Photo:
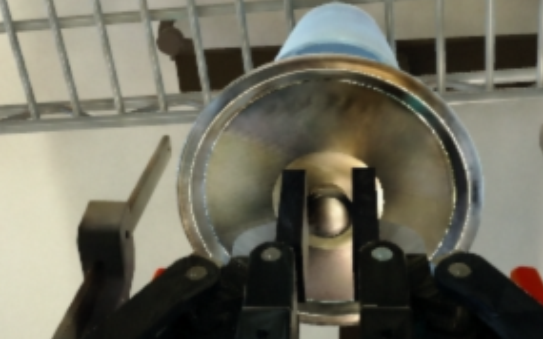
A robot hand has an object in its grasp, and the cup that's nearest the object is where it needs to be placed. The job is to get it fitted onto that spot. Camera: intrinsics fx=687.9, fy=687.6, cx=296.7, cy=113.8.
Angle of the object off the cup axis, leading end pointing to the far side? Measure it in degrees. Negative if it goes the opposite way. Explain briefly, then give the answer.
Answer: Leading end at [327, 195]
10 mm back along its center line: [327, 210]
If it were straight, that would be at [326, 212]
The difference has a component of 2.0 px to the near side
At about 2.7 px/mm, that's 2.0 / 2.7 = 0.7 mm
Its tail end leans asin(0.7 / 10) = 4° that way, so its leading end points to the far side
Answer: 4
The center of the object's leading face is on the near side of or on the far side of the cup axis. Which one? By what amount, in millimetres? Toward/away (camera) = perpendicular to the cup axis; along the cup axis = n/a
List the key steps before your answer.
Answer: Leading end at [327, 195], cup at [333, 112]
Gap along the axis ≈ 7.1 mm
Pushed straight on, it lands at [328, 184]
Its miss has a component of 72.4 px to the far side
Scale that way ≈ 2.69 px/mm
Offset = 72.4 / 2.69 = 26.9 mm
Answer: far side, 26.9 mm
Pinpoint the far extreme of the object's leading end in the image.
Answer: [319, 304]
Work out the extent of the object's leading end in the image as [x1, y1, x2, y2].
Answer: [198, 72, 459, 303]
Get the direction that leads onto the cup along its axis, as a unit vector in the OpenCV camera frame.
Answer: [0.08, -0.42, 0.90]
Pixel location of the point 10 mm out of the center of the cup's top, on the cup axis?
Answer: [331, 125]
